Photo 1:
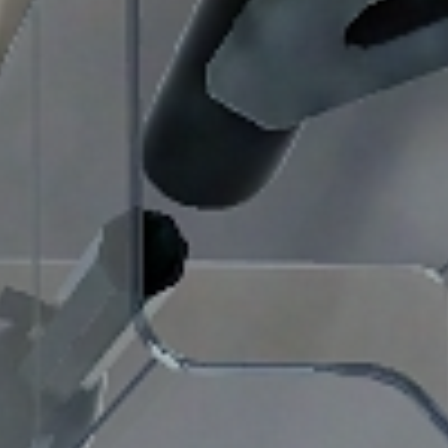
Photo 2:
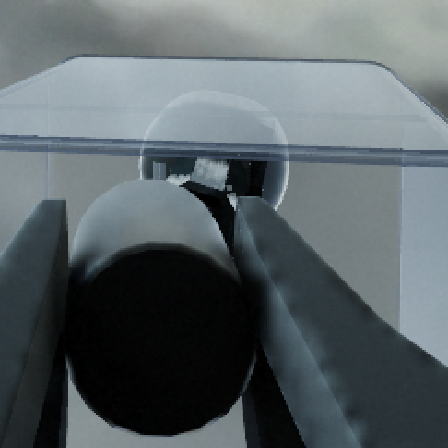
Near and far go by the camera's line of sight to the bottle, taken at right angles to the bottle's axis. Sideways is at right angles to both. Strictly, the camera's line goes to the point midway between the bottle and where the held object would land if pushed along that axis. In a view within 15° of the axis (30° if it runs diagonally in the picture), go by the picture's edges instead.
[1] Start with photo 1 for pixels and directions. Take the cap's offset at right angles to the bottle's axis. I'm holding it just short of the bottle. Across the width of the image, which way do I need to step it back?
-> To the right.
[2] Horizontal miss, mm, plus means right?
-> -1.3 mm
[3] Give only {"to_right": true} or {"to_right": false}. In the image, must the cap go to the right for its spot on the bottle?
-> {"to_right": true}
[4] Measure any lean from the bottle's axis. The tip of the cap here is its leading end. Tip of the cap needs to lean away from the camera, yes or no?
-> Yes
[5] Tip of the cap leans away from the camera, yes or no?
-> No
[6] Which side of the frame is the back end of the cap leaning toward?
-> Left
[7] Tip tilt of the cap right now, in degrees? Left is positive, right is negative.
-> -10°
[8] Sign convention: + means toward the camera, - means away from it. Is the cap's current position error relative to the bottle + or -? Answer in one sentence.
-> The error is +.
